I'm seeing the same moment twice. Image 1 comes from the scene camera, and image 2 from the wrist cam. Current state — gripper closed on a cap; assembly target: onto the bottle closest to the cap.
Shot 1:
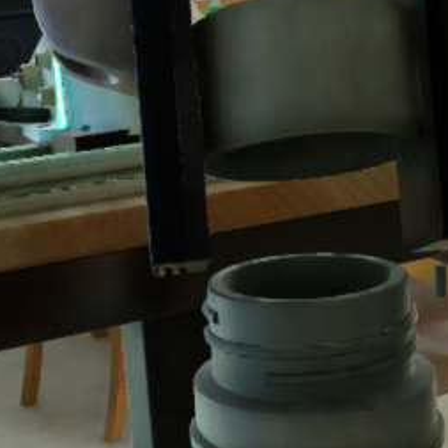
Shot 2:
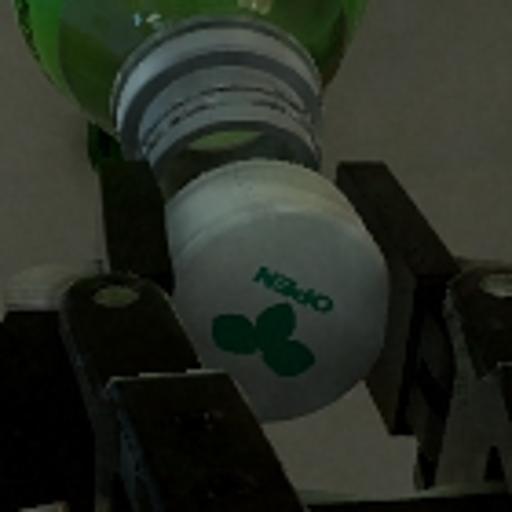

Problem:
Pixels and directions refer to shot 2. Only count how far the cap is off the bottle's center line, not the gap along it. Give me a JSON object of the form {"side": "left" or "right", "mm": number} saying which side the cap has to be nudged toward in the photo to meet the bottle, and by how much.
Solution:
{"side": "left", "mm": 1.0}

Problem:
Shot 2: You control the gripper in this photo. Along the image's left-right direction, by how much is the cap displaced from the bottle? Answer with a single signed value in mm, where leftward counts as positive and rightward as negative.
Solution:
-1.0 mm

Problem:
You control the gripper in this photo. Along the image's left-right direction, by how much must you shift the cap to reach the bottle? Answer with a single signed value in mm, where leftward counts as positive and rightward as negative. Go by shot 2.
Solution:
+1.0 mm

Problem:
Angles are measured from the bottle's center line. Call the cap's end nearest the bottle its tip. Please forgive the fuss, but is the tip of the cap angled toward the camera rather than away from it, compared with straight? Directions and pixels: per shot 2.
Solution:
No

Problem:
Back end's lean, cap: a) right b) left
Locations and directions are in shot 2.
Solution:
a

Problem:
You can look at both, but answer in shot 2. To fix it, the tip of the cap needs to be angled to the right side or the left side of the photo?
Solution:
It needs to be angled to the right side.

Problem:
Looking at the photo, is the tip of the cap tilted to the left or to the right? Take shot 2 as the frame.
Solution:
To the left.
